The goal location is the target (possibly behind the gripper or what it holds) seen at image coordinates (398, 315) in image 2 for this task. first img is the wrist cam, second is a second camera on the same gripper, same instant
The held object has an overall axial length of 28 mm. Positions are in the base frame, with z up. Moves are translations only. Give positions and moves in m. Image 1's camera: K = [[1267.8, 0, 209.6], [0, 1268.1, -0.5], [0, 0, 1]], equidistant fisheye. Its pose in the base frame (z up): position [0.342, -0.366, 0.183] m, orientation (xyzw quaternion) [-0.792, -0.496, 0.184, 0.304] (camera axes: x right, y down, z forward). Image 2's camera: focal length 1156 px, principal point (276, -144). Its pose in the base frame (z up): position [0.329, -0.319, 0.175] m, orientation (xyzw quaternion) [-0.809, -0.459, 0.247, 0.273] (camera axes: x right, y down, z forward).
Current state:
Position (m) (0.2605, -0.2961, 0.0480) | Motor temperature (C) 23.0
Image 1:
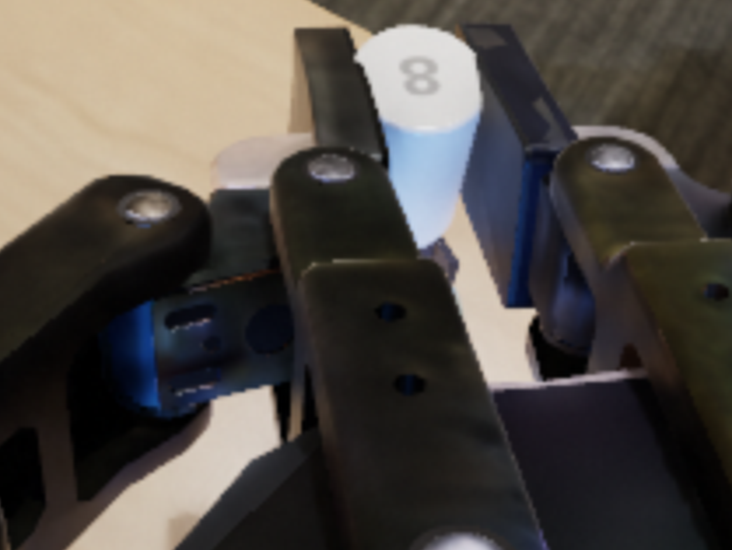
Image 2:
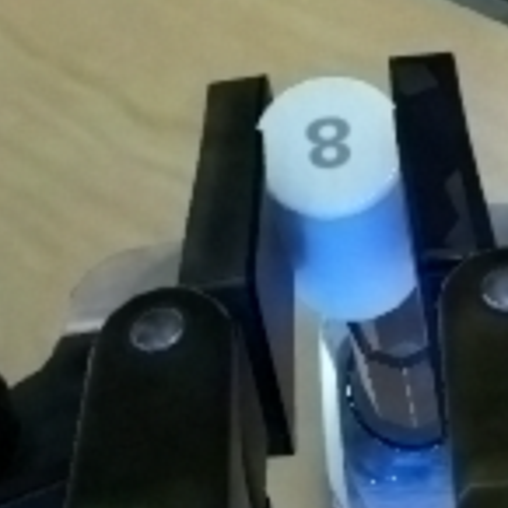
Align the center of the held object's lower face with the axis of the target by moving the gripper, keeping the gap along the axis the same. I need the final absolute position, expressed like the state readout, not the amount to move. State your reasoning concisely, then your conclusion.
Now at (0.2605, -0.2961, 0.0480)
Move by (0.0056, 0.0020, 0.0000)
x: 0.2605 + 0.0056 = 0.2661
y: -0.2961 + 0.0020 = -0.2941
z: 0.0480 + 0.0000 = 0.0480
=> (0.2661, -0.2941, 0.0480)
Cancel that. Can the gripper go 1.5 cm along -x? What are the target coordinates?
(0.2455, -0.2961, 0.0480)
